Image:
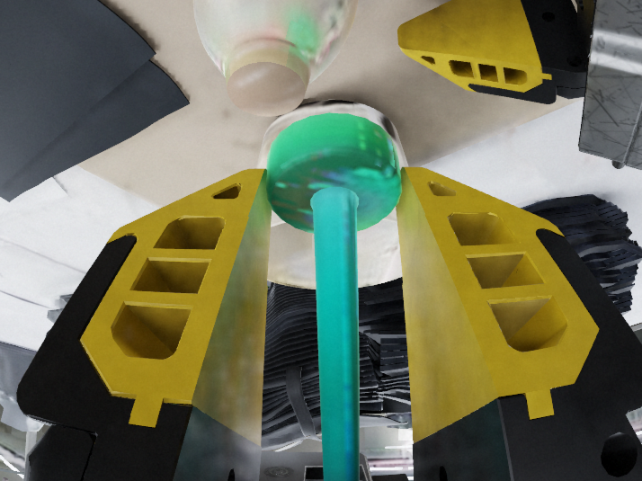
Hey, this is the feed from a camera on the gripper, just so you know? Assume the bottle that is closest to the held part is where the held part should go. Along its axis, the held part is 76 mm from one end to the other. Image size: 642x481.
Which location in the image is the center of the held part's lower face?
[332, 160]
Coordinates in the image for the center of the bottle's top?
[265, 91]
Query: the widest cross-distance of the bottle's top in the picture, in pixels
80 px
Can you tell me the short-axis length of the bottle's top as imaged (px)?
55 px
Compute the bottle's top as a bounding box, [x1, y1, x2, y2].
[226, 61, 306, 117]
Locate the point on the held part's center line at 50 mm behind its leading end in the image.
[341, 362]
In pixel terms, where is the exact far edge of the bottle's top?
[267, 117]
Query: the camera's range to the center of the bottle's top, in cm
13.4 cm
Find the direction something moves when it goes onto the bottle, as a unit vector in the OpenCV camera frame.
[-0.02, -0.85, 0.53]
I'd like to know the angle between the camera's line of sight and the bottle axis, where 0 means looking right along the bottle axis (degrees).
46°
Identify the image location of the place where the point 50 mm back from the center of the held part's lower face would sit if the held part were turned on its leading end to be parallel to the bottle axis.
[339, 370]
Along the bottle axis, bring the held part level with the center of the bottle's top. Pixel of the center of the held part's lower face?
[329, 72]
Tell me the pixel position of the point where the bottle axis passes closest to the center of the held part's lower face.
[258, 178]
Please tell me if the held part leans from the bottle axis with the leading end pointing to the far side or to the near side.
far side
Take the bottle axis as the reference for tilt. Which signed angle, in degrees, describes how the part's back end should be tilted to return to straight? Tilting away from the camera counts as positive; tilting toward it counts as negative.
+9°
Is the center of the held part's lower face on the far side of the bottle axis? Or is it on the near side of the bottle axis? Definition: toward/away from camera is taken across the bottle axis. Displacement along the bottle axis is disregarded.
near side
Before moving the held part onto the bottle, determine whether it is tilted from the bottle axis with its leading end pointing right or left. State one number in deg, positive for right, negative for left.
0
